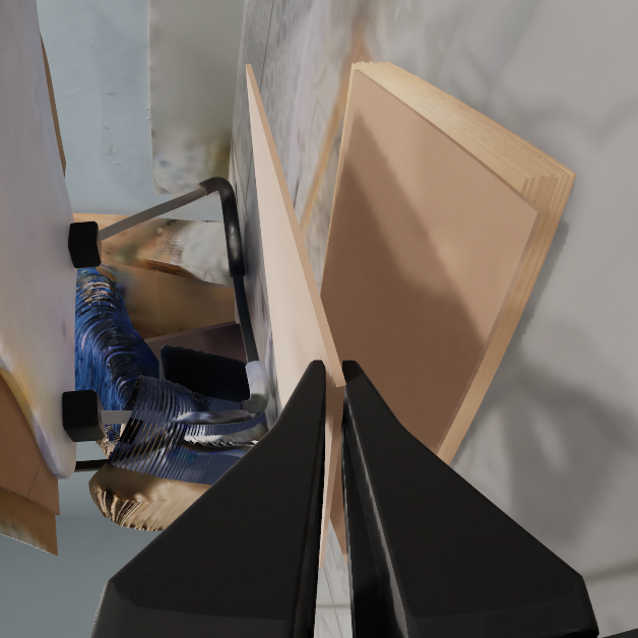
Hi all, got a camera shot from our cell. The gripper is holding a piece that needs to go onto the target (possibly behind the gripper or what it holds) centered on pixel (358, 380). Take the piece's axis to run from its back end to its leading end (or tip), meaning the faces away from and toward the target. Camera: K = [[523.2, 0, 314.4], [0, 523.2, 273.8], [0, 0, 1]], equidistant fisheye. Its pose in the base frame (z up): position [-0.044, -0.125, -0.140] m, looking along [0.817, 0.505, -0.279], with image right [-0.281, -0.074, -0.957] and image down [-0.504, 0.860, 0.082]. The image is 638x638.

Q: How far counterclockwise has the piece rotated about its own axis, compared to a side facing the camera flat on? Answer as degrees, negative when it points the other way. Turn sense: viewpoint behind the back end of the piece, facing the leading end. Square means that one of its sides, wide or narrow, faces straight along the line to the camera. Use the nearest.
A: 26

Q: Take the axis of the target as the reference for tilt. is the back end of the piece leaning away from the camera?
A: yes

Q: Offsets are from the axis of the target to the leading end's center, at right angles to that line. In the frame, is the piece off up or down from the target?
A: down

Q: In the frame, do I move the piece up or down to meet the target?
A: up

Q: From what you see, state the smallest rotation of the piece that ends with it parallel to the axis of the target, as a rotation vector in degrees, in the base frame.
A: [8, -4, 0]

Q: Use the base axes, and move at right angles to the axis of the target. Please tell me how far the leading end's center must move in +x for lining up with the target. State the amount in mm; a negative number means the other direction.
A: 0

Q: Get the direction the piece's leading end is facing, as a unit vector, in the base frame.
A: [-0.07, -0.14, -0.99]

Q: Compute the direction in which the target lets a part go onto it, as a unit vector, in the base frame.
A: [0.00, 0.00, -1.00]

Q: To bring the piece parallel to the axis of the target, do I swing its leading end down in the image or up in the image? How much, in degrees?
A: 3 degrees down

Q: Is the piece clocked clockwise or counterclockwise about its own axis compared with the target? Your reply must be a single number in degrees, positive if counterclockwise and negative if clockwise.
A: -12
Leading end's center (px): [294, 392]
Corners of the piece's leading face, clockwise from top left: [250, 56], [346, 385], [322, 568], [282, 393]
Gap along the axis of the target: 32 mm
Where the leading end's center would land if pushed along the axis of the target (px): [358, 382]
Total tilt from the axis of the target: 9 degrees
